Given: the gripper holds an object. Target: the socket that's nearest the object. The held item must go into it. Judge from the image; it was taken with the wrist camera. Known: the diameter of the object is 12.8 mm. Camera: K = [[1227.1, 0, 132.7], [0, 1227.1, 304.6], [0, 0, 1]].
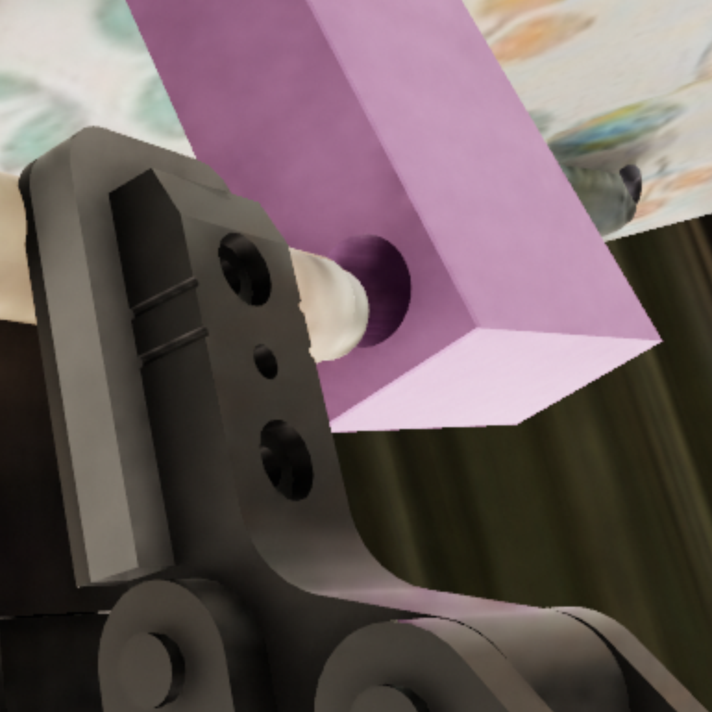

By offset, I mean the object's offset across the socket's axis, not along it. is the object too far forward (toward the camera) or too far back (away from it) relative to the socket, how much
too far back, 2.1 mm
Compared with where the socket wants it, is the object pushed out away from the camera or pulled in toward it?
Pushed out
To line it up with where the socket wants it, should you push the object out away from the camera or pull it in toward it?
Pull in
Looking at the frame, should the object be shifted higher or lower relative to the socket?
Higher
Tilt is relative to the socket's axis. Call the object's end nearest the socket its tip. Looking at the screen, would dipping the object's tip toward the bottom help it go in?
No
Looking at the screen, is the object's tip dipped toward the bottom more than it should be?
Yes
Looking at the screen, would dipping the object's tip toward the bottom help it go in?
No
